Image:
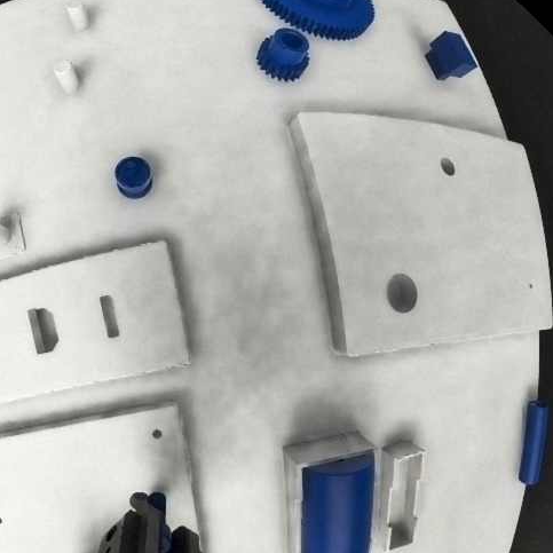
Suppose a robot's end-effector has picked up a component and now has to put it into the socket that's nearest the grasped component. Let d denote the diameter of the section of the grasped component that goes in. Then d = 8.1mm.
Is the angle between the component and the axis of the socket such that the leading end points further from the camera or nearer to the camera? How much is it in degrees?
nearer, 13°

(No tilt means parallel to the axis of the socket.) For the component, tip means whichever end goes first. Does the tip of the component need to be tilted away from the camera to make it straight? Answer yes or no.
yes

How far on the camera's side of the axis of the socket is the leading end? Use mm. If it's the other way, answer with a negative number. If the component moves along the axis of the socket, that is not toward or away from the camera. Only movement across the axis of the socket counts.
3.2

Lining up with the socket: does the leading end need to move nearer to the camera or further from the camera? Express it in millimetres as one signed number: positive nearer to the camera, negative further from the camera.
-3.2

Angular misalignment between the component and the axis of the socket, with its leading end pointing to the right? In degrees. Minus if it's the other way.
1

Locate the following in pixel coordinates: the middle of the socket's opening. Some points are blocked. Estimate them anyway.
(139, 501)

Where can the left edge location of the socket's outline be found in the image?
(129, 500)

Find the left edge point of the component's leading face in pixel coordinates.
(147, 497)

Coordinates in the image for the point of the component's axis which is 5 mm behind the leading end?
(156, 506)

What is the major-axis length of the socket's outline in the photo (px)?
20 px

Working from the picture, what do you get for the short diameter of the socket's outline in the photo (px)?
18 px

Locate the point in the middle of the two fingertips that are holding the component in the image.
(155, 544)

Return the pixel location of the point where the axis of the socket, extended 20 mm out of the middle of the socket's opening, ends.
(137, 524)

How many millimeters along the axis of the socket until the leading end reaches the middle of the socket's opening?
2.5 mm

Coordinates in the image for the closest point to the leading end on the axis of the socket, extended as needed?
(139, 504)

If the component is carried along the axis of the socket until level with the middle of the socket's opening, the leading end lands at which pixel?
(156, 495)
